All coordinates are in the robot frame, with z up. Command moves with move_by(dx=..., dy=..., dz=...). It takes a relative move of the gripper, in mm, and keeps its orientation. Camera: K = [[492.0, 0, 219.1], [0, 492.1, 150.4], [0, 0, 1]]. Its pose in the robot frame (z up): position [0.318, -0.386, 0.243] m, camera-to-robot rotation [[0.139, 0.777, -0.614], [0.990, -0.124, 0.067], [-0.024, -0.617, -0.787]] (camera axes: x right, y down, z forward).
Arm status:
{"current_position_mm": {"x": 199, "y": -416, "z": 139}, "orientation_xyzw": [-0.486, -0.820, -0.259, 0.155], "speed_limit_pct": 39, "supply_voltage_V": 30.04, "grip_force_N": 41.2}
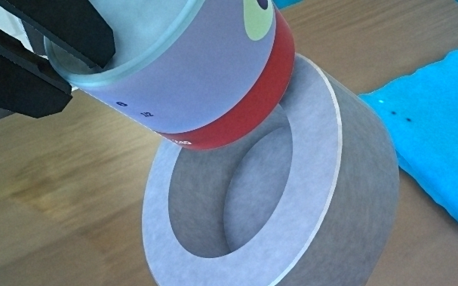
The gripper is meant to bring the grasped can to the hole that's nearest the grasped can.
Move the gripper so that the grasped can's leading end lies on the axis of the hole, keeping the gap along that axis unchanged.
move_by(dx=31, dy=-12, dz=-12)
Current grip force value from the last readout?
41.2 N
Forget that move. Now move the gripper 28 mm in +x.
move_by(dx=28, dy=0, dz=0)
